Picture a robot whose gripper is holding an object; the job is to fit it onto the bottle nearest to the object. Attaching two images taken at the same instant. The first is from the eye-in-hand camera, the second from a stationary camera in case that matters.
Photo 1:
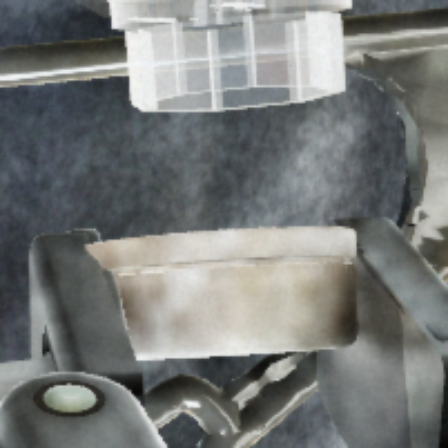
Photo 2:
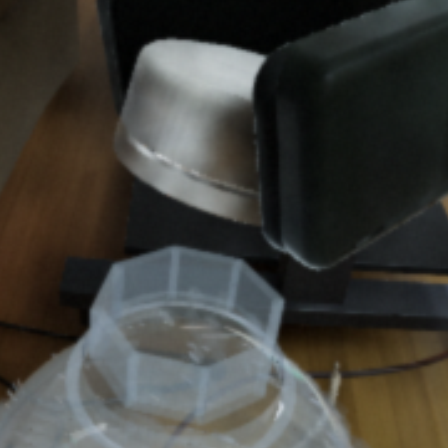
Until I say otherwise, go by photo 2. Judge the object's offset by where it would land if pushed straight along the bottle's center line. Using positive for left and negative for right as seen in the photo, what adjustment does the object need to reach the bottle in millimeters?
+3.0 mm
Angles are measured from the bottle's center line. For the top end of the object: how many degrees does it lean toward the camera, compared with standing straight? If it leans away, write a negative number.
-11°
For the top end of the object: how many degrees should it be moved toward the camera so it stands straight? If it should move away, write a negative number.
+11°
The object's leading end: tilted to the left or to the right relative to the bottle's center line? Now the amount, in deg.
left, 9°
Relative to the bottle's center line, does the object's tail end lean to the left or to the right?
right
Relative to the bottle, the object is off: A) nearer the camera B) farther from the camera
B
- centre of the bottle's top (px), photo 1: (236, 97)
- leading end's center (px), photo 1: (216, 238)
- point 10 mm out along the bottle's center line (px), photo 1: (242, 189)
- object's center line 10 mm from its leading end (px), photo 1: (222, 335)
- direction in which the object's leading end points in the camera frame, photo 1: [-0.06, -1.00, 0.08]
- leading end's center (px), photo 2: (232, 172)
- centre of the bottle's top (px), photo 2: (189, 305)
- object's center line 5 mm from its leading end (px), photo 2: (245, 132)
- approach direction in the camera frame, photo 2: [-0.11, 0.84, 0.54]
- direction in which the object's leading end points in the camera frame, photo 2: [-0.28, 0.89, 0.36]
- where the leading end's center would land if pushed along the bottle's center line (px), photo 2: (220, 264)
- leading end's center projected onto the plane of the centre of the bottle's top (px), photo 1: (206, 108)
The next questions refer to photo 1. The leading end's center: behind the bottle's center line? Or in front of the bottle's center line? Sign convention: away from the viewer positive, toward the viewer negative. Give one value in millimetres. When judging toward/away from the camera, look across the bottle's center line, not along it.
-8.3
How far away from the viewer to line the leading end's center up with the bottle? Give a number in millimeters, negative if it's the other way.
8.3
